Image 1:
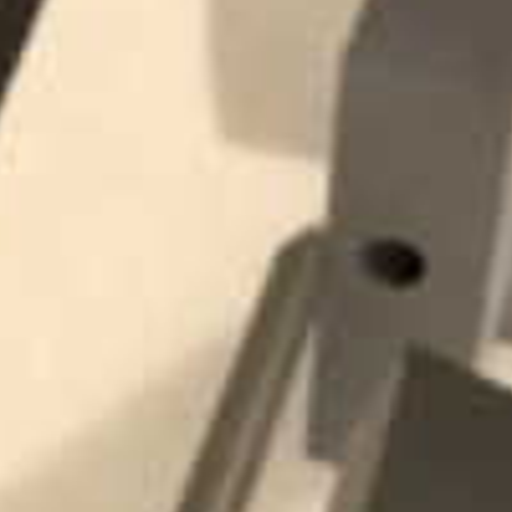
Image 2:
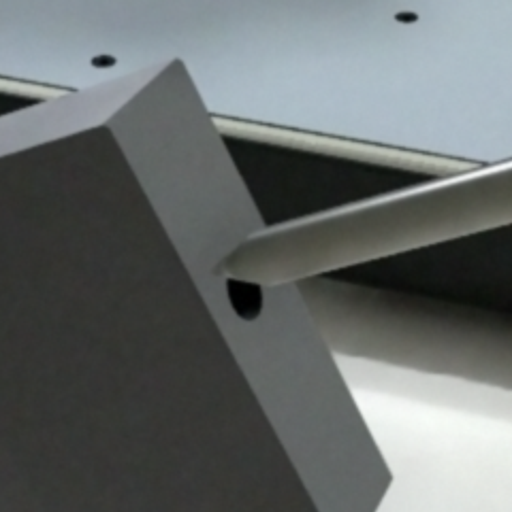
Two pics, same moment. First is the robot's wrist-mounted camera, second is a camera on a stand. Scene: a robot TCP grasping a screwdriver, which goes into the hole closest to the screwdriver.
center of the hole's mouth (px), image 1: (393, 262)
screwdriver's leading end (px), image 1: (321, 216)
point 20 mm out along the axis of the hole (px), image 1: (346, 410)
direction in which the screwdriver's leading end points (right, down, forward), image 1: [0.32, -0.62, 0.72]
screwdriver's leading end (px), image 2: (206, 273)
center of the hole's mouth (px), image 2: (244, 291)
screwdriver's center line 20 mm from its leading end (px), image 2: (377, 227)
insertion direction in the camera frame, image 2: [-0.89, 0.15, 0.44]
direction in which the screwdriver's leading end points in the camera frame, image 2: [-0.87, 0.17, 0.46]
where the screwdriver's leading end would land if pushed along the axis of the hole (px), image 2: (190, 277)
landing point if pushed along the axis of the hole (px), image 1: (326, 202)
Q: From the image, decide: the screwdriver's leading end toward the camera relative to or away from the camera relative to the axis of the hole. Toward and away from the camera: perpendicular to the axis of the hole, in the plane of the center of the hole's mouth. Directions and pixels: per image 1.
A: toward
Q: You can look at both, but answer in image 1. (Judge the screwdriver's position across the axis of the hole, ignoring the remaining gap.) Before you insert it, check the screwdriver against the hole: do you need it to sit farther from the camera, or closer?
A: Farther
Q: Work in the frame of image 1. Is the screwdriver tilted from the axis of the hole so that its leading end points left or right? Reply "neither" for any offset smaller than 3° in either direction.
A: neither
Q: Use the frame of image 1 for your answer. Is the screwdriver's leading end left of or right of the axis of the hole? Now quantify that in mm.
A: left, 8.0 mm
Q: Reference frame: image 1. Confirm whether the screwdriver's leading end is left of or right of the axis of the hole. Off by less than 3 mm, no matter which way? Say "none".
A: left
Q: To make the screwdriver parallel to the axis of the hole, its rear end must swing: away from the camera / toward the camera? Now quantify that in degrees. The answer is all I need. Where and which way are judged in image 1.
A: away, 1°
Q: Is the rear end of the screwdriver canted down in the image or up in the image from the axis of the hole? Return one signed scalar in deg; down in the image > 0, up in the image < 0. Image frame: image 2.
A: -1
